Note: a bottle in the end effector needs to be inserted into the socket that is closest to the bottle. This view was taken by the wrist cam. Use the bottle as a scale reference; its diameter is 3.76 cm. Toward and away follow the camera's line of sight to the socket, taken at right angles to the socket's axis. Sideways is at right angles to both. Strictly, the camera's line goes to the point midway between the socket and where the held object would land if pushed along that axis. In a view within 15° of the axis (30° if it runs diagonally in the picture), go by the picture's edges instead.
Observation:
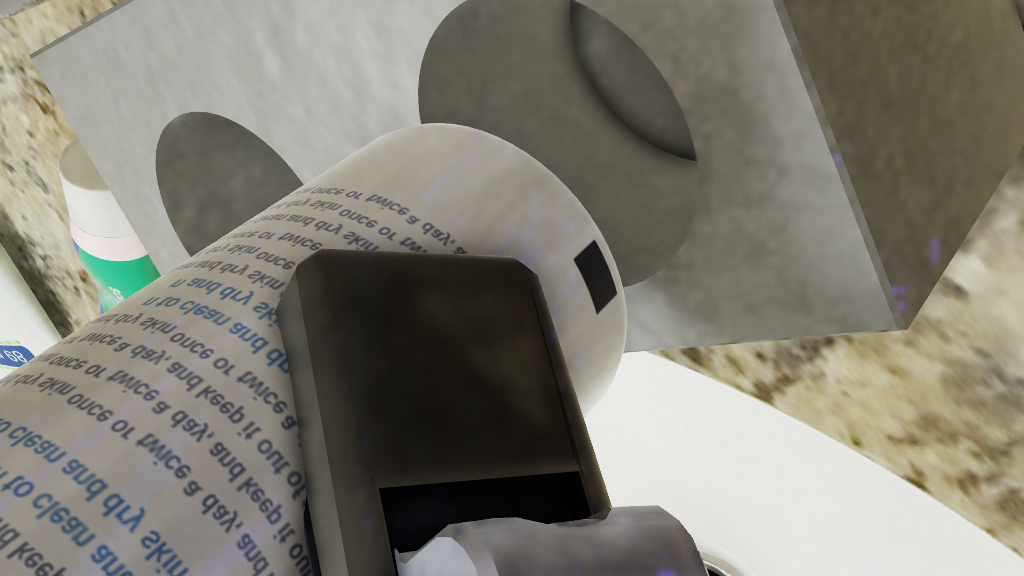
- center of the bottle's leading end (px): (489, 269)
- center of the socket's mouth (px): (549, 148)
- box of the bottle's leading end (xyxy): [364, 120, 630, 402]
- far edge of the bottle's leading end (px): (411, 331)
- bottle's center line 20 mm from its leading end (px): (379, 364)
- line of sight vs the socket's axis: 44 degrees
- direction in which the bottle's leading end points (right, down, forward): [0.54, -0.48, 0.69]
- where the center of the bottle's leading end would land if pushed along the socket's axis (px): (583, 187)
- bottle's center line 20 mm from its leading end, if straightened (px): (375, 369)
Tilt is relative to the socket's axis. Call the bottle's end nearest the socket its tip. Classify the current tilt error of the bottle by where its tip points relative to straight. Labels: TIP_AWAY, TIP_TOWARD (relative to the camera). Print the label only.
TIP_AWAY
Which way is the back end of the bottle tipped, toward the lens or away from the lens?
Toward the lens
